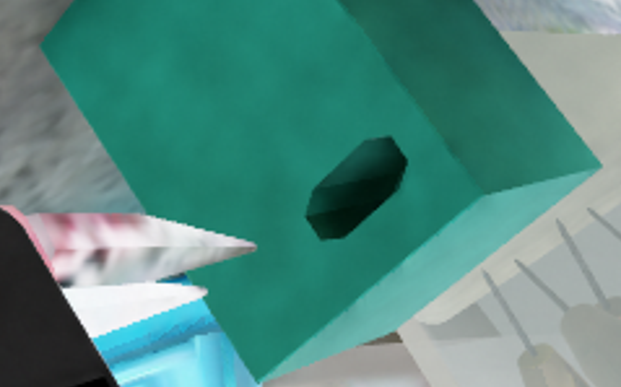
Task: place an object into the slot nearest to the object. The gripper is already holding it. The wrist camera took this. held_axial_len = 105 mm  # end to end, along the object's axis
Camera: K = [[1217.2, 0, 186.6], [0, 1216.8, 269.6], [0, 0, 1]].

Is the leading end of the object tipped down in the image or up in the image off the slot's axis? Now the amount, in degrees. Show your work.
Leading end at x=229, y=269
30 mm back along its center line: x=63, y=282
If it were straight, that would be at x=75, y=309
The difference has a component of 28.6 px up in the image
At about 8.55 px/mm, that's 28.6 / 8.55 = 3.3 mm
Its tail end leans asin(3.3 / 30) = 6° that way, so its leading end points down in the image
Final answer: down, 6°
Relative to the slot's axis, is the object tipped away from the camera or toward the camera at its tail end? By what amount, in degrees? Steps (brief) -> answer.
If it were straight, the object would be seen about 38° from end-on
It's seen about 40° from end-on
Its tail end leans 40 - 38 = 2° away from the camera, so its leading end points toward the camera
Final answer: away, 2°
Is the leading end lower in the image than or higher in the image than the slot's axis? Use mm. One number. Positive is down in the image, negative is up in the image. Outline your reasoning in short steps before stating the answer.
Leading end at x=229, y=269, slot at x=354, y=189
Gap along the axis ≈ 45.0 mm
Pushed straight in, it lands at x=392, y=227
Its miss has a component of 45.6 px down in the image
Scale that way ≈ 6.05 px/mm
Offset = 45.6 / 6.05 = 7.5 mm
Final answer: 7.5
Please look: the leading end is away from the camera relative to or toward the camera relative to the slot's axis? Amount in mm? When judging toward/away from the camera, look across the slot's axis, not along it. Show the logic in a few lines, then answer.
Leading end at x=229, y=269, slot at x=354, y=189
Gap along the axis ≈ 45.0 mm
Pushed straight in, it lands at x=392, y=227
Its miss has a component of 29.1 px toward the camera
Scale that way ≈ 5.27 px/mm
Offset = 29.1 / 5.27 = 5.5 mm
Final answer: toward, 5.5 mm
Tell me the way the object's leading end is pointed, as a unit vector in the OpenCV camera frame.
[0.67, -0.05, 0.74]
